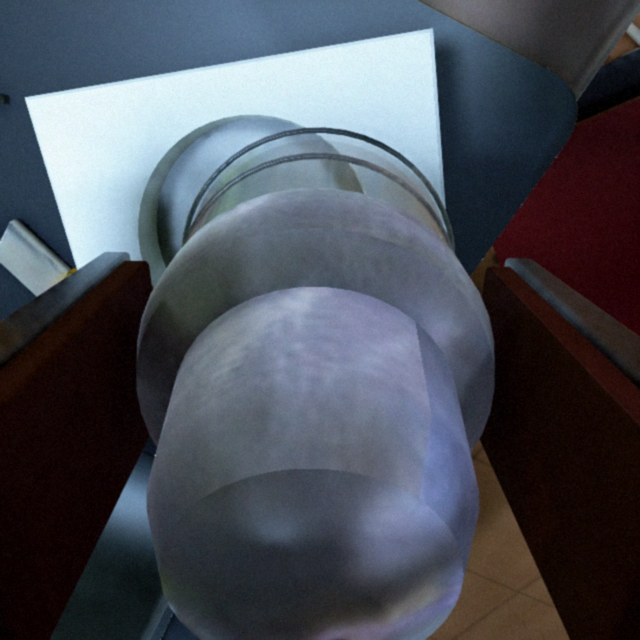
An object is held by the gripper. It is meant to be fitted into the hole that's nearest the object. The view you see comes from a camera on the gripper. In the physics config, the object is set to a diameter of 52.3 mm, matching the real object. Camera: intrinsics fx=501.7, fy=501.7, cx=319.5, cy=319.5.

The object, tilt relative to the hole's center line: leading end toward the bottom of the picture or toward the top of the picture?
up
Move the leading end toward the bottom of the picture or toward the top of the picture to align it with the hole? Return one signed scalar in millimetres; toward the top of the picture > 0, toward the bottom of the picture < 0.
2.6
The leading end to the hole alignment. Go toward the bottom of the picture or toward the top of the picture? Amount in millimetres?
up, 2.6 mm
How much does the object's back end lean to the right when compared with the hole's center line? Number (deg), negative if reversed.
0.6
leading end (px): (317, 270)
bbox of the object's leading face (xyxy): [182, 126, 452, 383]
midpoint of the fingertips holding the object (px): (316, 336)
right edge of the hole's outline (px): (375, 242)
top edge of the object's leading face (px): (317, 126)
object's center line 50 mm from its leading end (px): (314, 437)
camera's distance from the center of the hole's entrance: 11.6 cm
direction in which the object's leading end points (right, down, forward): [0.00, -0.44, 0.90]
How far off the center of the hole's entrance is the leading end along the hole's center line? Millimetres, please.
Hard to tell when looking along the axis: probably 12 to 24 mm. A side view would help.
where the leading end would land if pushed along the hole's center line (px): (319, 253)
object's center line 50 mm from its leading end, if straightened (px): (309, 380)
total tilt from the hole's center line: 7.8°
